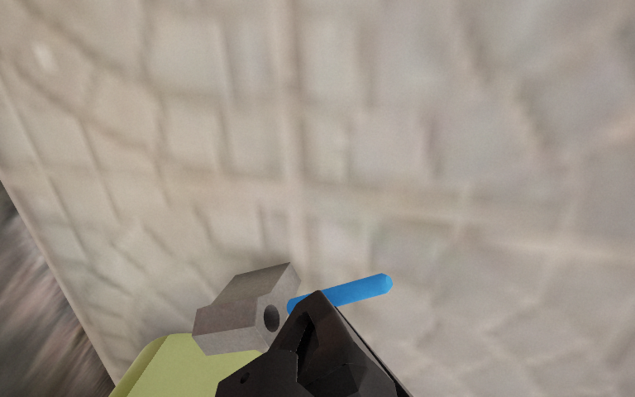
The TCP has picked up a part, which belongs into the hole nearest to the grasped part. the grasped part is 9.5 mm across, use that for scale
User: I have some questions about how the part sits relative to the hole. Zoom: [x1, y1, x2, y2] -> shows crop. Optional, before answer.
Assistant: [220, 250, 350, 380]
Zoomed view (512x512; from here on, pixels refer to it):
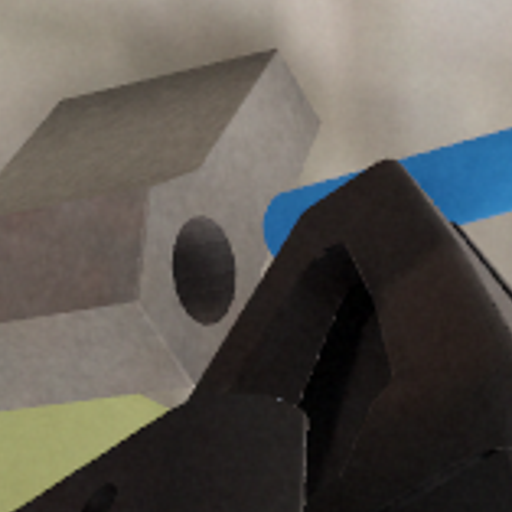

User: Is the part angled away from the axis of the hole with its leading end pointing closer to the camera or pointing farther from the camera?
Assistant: farther

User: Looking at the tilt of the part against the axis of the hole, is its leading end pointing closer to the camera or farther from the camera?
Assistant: farther

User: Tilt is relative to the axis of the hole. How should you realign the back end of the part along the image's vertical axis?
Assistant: Tilt it down

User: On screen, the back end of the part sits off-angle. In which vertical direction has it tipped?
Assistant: Up

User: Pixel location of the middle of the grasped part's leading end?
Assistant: [285, 232]

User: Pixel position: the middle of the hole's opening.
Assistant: [205, 270]

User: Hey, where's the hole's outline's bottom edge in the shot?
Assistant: [212, 325]

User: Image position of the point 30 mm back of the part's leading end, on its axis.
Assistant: [473, 180]

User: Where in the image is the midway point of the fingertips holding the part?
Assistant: [371, 207]

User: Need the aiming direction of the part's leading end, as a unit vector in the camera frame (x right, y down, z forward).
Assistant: [-0.75, 0.35, 0.56]

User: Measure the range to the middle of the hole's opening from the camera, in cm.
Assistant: 21.1 cm

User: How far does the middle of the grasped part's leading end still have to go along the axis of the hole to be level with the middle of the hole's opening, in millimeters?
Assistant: 13 mm

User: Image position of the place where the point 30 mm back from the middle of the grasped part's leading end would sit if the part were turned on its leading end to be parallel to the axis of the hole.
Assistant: [498, 194]

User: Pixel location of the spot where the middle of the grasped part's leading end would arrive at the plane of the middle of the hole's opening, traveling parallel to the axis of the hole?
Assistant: [201, 247]
